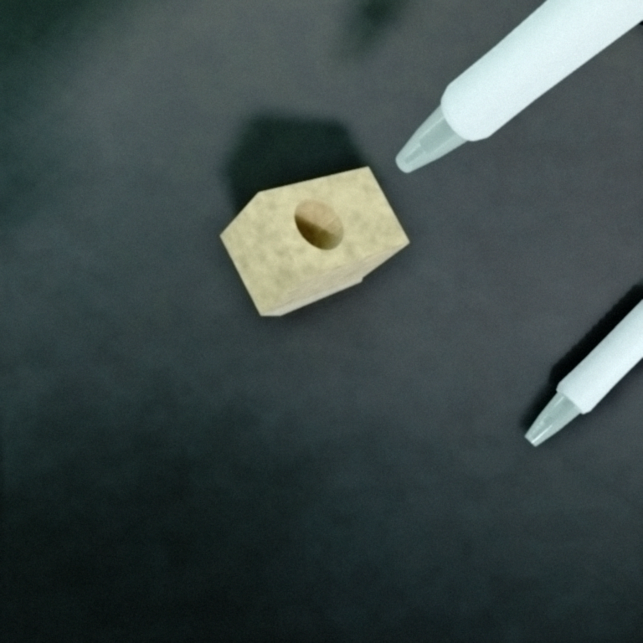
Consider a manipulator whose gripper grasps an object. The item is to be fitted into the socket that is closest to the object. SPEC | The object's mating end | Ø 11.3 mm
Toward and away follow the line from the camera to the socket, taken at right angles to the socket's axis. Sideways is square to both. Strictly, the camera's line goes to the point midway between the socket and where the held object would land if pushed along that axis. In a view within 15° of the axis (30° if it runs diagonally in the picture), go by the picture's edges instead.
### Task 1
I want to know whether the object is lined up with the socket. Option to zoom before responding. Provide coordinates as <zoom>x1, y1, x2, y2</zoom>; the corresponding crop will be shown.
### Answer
<zoom>220, 0, 590, 370</zoom>
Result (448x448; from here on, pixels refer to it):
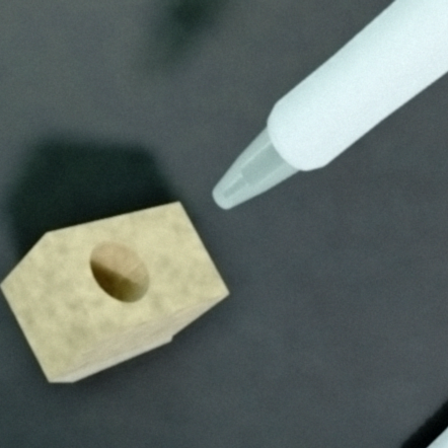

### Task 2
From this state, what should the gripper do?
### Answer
Shift the object 0.0025 m up in the image. Then slide it straight in.

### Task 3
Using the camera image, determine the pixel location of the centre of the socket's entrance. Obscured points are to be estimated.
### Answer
[120, 271]

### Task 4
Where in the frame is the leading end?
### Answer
[222, 197]

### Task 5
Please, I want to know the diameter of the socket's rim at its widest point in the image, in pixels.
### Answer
70 px

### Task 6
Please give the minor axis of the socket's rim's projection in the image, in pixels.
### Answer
50 px

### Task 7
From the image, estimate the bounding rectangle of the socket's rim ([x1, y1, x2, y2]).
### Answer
[89, 240, 149, 302]

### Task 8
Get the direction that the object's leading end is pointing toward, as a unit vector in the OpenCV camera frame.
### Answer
[-0.55, 0.35, 0.76]

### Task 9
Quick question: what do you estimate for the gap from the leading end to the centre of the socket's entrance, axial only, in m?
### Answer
0.0305 m

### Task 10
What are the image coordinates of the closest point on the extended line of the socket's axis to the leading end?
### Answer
[214, 185]

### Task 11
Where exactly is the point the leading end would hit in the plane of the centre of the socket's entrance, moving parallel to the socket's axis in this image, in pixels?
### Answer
[127, 282]
